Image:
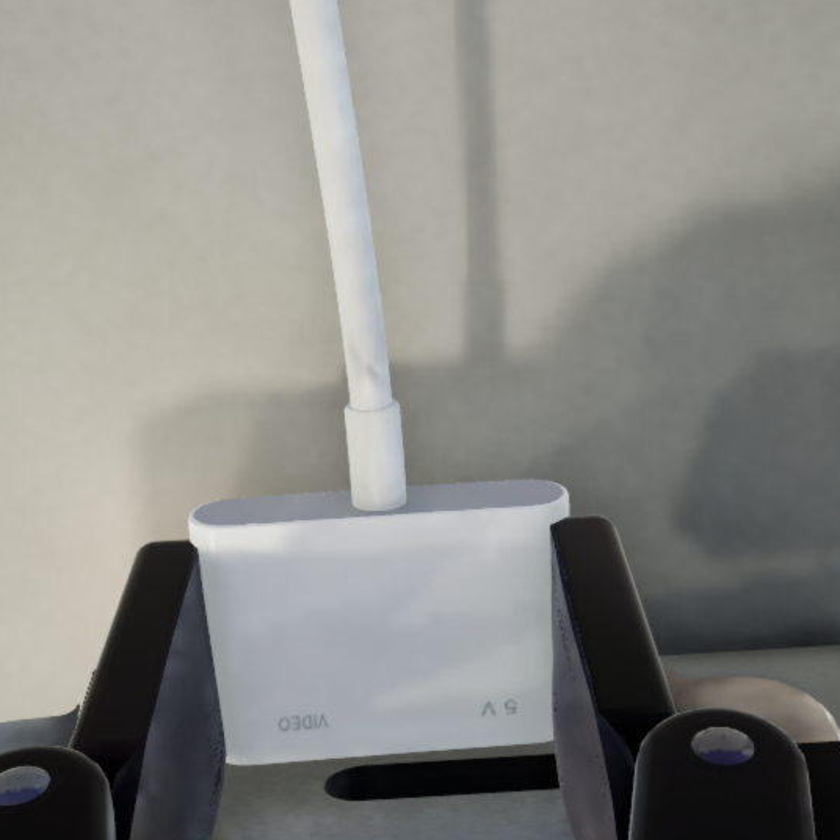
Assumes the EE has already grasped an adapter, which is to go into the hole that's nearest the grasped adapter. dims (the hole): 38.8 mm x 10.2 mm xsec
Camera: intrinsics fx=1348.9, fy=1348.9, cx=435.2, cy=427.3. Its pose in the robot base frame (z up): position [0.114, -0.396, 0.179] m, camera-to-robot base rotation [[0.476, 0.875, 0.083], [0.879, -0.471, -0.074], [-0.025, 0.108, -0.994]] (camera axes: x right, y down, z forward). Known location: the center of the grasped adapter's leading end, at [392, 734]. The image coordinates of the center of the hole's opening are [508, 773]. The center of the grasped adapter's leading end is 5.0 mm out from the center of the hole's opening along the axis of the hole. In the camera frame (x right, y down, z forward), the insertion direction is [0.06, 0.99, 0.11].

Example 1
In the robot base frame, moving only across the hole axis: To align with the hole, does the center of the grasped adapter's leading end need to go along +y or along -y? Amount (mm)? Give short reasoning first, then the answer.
Move right ≈ 11.8 mm, along [0.42, 0.91, -0.04]
Move to the far side ≈ -0.1 mm, along [-0.02, -0.03, -1.00]
y: 11.8 × 0.91 + -0.1 × -0.03 = 10.7 mm
Answer: +y, 10.7 mm

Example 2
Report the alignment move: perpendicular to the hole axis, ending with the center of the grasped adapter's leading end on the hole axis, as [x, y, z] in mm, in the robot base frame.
[5.0, 10.7, -0.4]

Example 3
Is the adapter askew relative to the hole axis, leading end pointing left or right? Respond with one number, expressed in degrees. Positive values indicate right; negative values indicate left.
-1

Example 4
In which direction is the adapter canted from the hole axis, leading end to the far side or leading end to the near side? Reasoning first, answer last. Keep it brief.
If it were straight, the adapter would be seen about 71° from end-on
It's seen about 61° from end-on
Its rear end leans 71 - 61 = 10° to the near side, so its leading end points to the far side
Answer: far side

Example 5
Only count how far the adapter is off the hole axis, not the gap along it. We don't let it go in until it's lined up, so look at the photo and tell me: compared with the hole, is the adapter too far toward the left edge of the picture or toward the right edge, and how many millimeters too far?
Toward the left edge, 11.8 mm

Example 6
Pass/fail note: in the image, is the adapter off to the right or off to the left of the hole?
Off to the left

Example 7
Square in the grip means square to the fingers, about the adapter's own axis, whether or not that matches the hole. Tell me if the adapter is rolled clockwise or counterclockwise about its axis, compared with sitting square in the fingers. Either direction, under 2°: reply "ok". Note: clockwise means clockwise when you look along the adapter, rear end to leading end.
counterclockwise

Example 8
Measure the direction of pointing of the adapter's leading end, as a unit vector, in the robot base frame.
[0.88, -0.44, -0.18]

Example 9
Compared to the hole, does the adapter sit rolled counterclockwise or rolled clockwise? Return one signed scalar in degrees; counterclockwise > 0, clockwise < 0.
+4

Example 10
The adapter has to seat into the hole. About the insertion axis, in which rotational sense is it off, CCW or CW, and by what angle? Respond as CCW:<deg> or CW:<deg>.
CCW:4
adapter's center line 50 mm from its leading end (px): [366, 261]
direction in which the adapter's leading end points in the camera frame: [0.04, 0.96, 0.29]
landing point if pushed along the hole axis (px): [396, 780]
